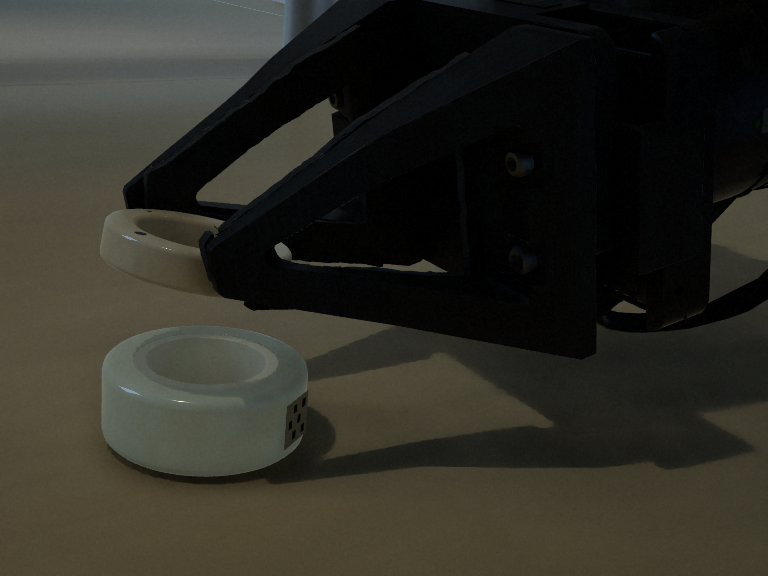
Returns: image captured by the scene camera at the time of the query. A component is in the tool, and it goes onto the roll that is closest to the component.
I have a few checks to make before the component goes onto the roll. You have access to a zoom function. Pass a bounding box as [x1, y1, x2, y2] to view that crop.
[0, 100, 470, 570]
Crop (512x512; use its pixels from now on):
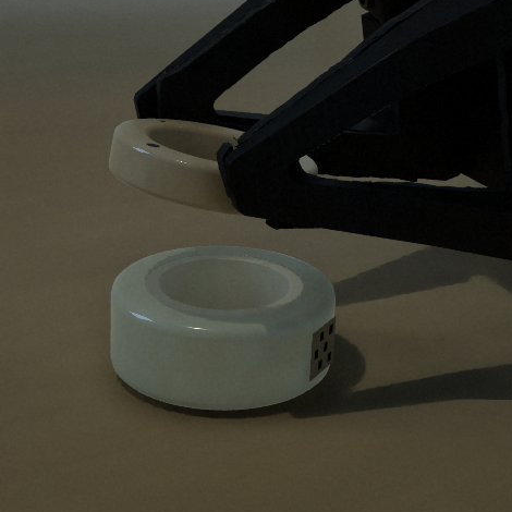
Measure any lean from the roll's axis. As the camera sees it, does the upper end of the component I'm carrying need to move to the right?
No
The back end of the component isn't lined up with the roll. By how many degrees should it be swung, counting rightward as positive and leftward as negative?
-8.9°
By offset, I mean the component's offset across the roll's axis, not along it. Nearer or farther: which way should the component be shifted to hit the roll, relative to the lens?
Farther
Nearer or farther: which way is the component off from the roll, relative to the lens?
Nearer
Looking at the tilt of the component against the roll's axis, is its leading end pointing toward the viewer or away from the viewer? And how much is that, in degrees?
toward, 4.4 degrees
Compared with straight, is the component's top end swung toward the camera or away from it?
The top end is swung away from the camera.
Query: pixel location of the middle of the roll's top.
(225, 282)
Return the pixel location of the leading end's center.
(210, 186)
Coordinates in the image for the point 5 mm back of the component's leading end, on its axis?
(215, 161)
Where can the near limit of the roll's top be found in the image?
(224, 329)
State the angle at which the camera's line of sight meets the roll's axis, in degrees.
67.1 degrees
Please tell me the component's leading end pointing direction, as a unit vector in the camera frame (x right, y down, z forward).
[-0.23, 0.95, 0.22]
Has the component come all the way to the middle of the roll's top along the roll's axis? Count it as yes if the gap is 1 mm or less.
no
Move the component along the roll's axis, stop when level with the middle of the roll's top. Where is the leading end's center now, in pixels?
(207, 286)
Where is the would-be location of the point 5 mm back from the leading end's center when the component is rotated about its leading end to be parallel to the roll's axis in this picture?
(211, 161)
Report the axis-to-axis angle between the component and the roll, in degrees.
10.0 degrees
